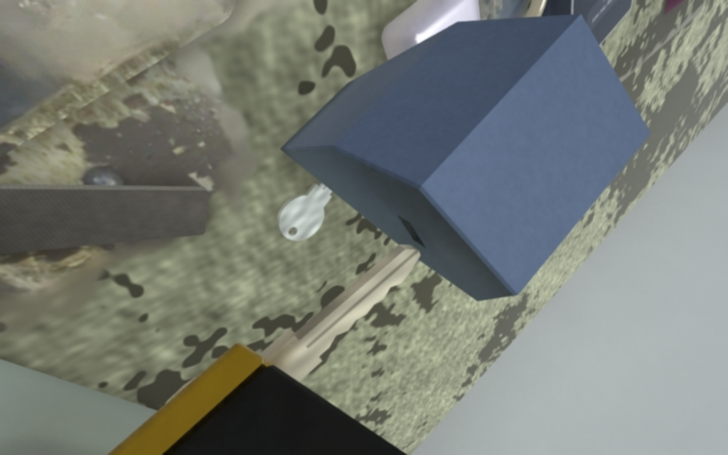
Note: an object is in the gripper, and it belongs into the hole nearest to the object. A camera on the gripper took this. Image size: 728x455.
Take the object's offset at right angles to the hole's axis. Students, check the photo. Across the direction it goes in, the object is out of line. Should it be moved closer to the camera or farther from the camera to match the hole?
Farther

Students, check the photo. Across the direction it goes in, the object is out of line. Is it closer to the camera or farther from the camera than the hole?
Closer

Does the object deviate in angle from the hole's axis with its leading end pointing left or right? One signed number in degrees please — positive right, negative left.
6

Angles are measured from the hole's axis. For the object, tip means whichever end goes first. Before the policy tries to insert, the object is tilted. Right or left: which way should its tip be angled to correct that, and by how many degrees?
Left, 6 degrees

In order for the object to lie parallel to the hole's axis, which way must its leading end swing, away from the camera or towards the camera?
Towards

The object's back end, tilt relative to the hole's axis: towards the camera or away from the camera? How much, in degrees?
Towards, 7°

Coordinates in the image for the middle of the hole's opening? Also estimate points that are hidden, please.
(412, 232)

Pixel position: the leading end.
(415, 249)

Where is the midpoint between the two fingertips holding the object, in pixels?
(232, 403)

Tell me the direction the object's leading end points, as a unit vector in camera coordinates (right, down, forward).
[0.76, -0.62, 0.22]

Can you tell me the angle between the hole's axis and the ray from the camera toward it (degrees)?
78°

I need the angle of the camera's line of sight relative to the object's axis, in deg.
72°

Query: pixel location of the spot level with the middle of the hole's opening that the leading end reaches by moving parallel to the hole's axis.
(426, 237)

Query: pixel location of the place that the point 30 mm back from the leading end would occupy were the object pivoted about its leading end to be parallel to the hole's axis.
(323, 351)
